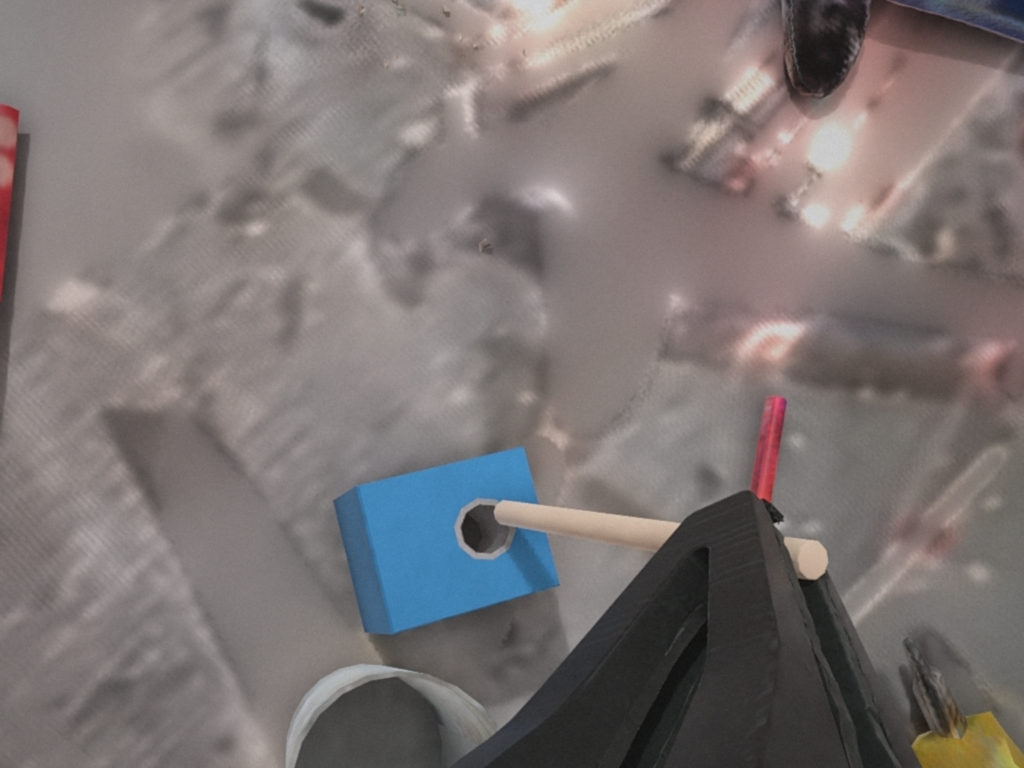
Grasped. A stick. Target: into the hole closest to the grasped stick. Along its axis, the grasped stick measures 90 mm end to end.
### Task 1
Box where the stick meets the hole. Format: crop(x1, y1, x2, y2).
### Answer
crop(420, 440, 580, 600)
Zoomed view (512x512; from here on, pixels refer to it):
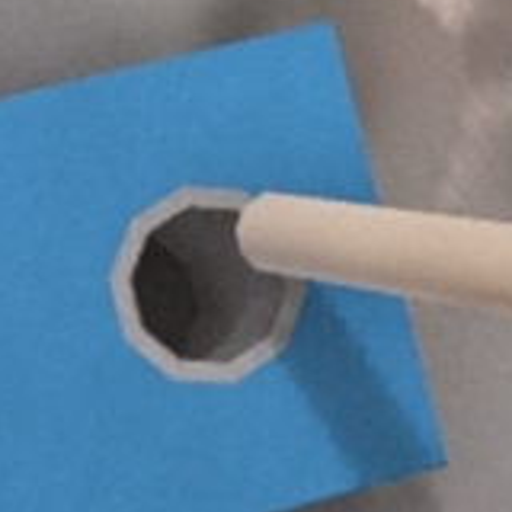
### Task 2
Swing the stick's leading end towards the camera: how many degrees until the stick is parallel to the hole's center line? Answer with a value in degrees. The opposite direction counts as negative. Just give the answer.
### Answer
-4
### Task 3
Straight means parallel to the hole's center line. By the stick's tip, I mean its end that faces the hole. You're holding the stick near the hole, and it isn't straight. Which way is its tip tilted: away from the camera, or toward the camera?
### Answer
toward
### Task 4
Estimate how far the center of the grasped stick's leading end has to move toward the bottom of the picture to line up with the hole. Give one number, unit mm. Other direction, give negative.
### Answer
2.1
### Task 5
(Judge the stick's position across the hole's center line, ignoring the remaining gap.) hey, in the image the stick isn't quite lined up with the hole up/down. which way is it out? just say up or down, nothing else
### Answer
up
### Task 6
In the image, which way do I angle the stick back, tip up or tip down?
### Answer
Tip down
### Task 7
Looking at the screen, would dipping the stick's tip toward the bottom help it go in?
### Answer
Yes
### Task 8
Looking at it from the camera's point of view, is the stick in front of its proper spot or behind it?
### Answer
behind
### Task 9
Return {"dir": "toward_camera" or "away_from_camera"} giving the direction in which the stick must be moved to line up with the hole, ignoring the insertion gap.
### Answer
{"dir": "toward_camera"}
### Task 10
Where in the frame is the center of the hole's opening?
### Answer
[208, 284]
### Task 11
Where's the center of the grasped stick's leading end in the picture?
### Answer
[269, 231]
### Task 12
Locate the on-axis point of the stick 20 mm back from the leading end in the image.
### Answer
[416, 254]
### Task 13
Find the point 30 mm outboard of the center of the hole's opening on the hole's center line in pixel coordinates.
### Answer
[370, 242]
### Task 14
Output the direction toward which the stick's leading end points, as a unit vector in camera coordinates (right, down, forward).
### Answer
[-0.42, 0.05, 0.91]
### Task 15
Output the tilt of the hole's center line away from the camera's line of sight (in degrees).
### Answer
18
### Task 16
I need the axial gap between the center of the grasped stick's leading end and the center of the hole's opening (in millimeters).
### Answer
5.4
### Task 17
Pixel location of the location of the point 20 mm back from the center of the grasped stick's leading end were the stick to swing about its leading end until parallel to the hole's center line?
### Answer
[380, 199]
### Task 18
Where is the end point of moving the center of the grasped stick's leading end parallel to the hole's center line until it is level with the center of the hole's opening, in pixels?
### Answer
[242, 239]
